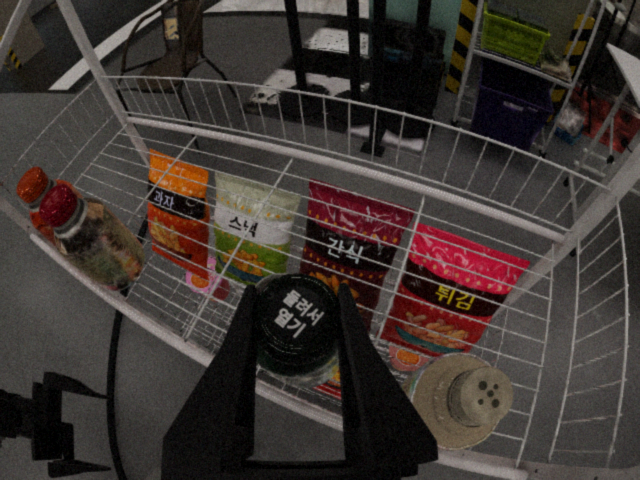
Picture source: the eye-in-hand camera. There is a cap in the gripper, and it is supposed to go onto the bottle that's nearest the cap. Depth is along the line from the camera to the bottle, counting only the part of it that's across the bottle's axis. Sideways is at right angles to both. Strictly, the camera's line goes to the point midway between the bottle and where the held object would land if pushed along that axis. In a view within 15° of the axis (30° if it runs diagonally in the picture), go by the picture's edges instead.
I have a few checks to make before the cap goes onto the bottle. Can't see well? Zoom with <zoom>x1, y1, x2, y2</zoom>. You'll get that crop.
<zoom>200, 240, 400, 440</zoom>
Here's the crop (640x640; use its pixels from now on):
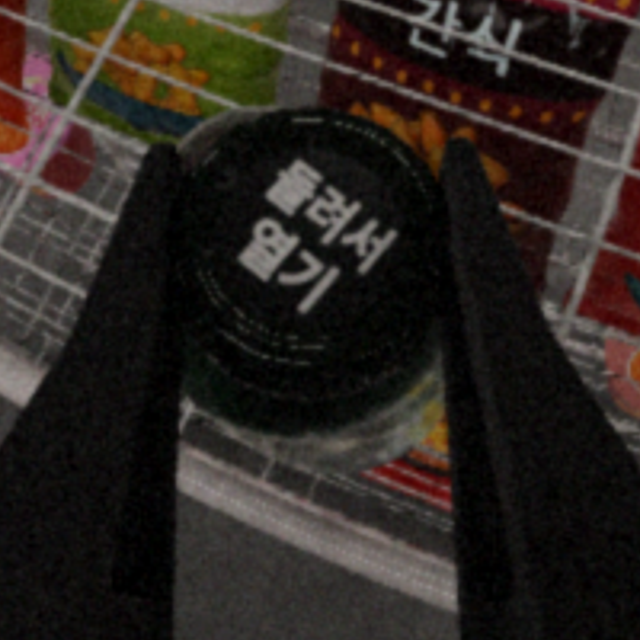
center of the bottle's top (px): (252, 195)
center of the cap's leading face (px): (310, 268)
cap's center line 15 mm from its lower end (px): (309, 238)
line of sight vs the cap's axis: 15 deg
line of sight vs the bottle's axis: 22 deg
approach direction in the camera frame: [0.07, 0.50, 0.87]
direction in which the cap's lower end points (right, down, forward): [-0.06, 0.49, 0.87]
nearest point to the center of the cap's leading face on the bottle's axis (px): (236, 168)
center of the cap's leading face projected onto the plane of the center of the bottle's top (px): (321, 289)
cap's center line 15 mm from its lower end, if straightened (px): (293, 237)
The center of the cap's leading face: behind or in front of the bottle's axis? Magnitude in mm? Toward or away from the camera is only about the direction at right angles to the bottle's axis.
in front, 18.7 mm
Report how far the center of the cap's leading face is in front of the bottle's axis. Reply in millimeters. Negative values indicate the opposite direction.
18.7
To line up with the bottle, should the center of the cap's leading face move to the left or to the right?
left
